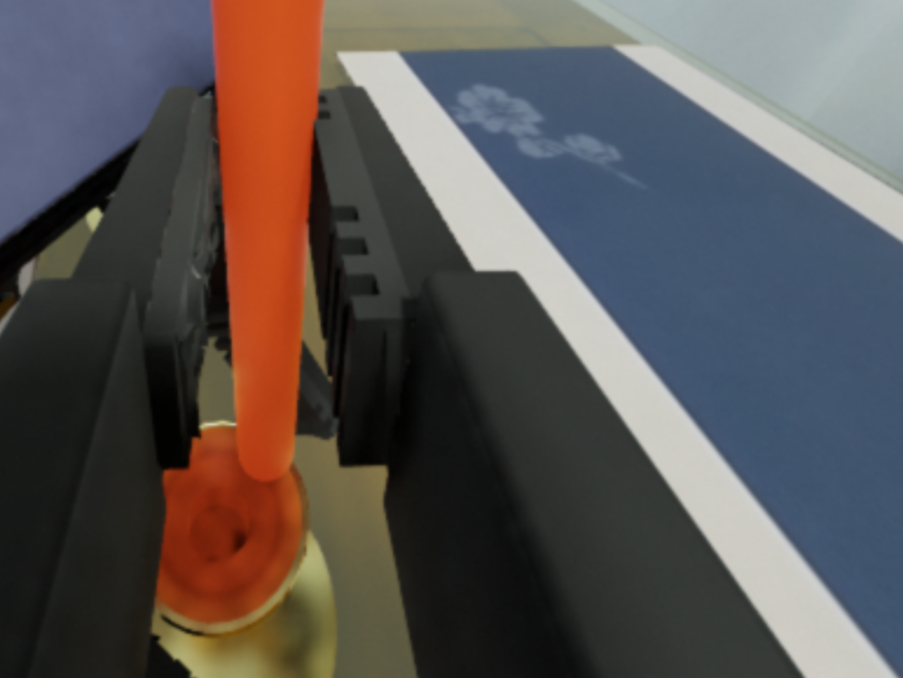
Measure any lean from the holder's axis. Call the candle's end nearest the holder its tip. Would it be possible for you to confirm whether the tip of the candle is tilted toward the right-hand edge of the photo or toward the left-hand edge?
It is tilted toward the right-hand edge.

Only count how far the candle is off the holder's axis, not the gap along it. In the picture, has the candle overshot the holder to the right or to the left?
It has overshot to the right.

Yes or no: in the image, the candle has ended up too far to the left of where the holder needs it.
No

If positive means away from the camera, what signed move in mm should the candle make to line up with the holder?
-11.7 mm

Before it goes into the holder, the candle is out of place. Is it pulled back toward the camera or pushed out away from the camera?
Pushed out

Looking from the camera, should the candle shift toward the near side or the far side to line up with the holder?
Near side

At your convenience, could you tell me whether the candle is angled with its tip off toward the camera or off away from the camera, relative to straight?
Away
